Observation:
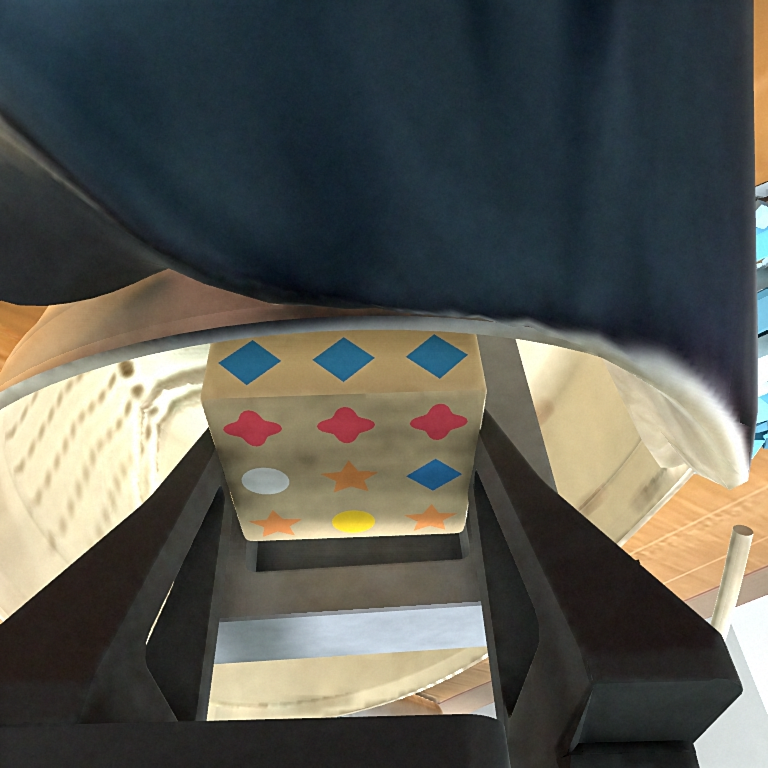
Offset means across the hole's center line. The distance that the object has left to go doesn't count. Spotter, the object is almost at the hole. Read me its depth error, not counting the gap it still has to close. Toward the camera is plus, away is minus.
-3.1 mm
